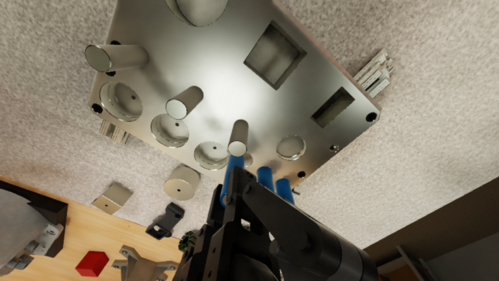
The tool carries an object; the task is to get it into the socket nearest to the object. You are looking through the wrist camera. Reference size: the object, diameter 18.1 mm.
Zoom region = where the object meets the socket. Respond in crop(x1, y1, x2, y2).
crop(190, 120, 290, 220)
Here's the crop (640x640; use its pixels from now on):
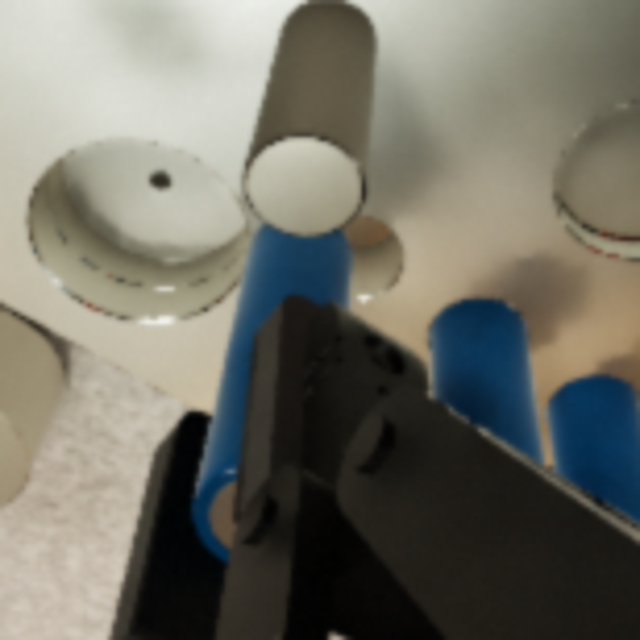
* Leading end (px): (300, 254)
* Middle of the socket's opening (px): (351, 258)
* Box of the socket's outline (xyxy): [300, 215, 402, 298]
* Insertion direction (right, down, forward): [0.03, -0.49, 0.87]
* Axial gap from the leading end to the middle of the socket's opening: 3.1 mm
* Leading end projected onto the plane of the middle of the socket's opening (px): (302, 244)
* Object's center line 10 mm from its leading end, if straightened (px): (294, 289)

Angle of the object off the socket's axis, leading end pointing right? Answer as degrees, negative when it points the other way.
-1

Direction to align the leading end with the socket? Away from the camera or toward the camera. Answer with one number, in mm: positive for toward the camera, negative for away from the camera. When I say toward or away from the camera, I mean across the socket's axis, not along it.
-1.8

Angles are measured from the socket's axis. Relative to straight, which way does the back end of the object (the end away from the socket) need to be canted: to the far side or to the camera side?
Far side
